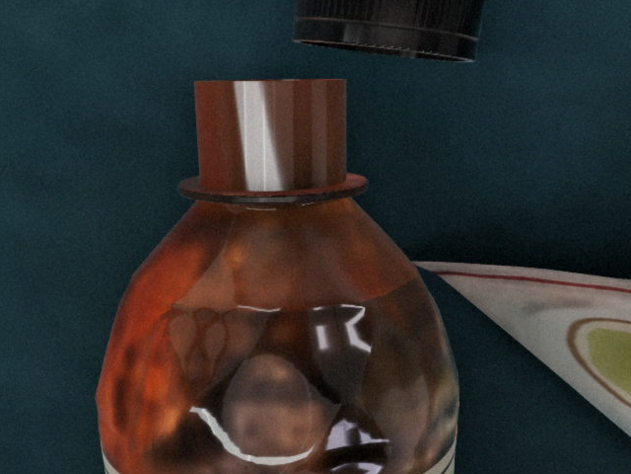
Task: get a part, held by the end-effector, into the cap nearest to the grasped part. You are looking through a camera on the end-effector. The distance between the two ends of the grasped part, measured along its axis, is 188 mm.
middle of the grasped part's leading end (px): x=270, y=80
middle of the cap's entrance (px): x=383, y=51
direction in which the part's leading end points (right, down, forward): [-0.01, -0.95, -0.30]
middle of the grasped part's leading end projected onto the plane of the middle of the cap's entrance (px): x=274, y=39
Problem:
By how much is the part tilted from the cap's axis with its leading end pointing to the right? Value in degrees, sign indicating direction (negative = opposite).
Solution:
-7.0
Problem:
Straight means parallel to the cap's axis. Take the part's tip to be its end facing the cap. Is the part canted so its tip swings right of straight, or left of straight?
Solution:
Left
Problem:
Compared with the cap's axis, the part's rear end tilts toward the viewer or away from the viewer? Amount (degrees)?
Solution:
away, 0.1°
